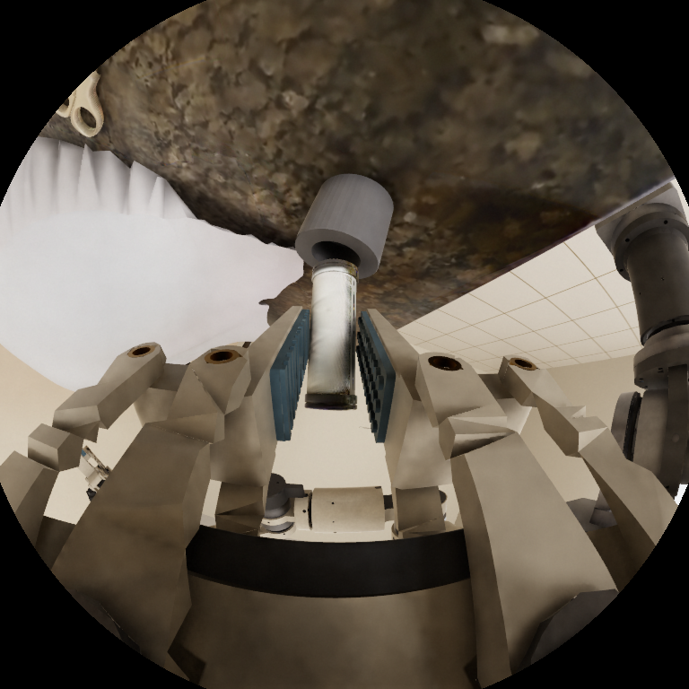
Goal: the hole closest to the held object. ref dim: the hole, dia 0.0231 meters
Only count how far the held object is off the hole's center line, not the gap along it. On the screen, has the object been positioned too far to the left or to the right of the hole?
It has been positioned too far to the right.

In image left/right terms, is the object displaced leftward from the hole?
No

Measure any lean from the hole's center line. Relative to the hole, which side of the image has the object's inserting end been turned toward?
Left

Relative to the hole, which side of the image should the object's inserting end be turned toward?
Right

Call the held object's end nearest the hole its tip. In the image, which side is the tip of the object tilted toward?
Left
